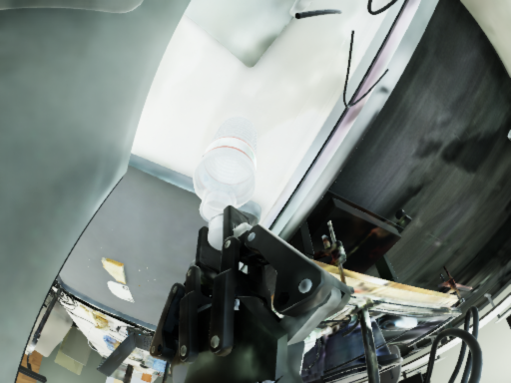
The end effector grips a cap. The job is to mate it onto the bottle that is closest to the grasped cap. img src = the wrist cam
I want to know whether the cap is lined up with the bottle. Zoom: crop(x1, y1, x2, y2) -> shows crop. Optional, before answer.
crop(190, 170, 290, 270)
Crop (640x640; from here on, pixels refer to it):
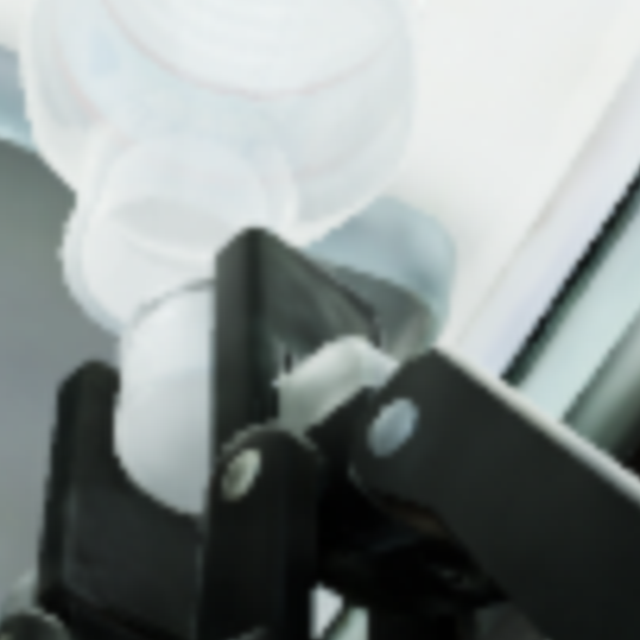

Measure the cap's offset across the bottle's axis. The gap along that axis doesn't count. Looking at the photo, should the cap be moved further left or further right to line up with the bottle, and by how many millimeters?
Further left, 9.6 mm

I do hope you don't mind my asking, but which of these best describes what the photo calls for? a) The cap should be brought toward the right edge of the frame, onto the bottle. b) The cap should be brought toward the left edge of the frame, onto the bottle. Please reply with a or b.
b

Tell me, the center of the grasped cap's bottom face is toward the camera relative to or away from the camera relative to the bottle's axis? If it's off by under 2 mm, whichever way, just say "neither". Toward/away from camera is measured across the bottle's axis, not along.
away

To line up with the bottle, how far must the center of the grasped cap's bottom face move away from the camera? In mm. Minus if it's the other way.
-8.6
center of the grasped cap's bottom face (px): x=227, y=358
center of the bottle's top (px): x=168, y=270
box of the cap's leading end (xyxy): [120, 271, 336, 437]
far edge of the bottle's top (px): x=155, y=335
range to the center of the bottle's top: 17.6 cm
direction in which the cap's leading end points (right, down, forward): [-0.06, -0.52, 0.85]
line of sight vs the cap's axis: 40.4°
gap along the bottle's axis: 3.8 mm
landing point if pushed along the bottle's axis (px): x=231, y=338
